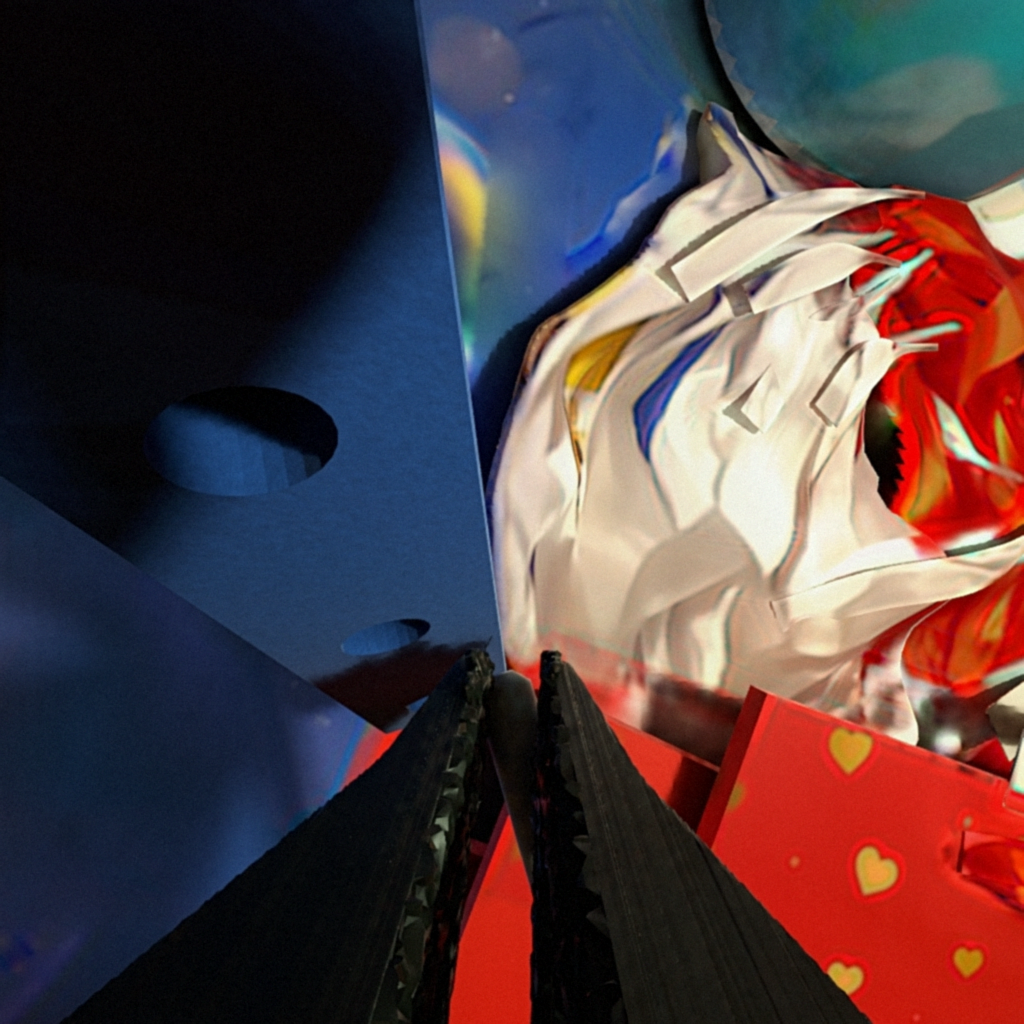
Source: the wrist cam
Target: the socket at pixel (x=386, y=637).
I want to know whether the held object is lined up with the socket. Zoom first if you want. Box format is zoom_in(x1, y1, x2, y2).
zoom_in(270, 530, 710, 970)
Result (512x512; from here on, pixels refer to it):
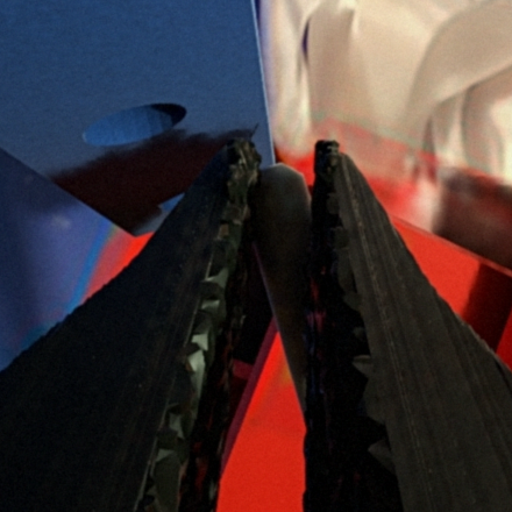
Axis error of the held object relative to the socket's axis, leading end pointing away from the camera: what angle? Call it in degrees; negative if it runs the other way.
-17.4
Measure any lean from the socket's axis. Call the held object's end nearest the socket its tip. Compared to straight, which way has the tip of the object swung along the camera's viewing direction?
Toward the camera
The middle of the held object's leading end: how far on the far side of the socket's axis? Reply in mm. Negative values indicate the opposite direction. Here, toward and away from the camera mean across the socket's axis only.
16
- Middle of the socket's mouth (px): x=135, y=125
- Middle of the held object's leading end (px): x=266, y=168
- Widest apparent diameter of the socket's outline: 108 px
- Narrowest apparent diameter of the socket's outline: 33 px
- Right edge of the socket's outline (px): x=186, y=110
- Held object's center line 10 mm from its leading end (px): x=286, y=237
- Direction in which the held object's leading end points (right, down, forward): [-0.29, -0.94, 0.15]
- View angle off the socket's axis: 71.7 degrees
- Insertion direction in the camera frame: [-0.30, -0.85, 0.44]
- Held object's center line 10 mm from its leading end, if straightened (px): x=287, y=237
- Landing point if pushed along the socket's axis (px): x=254, y=126
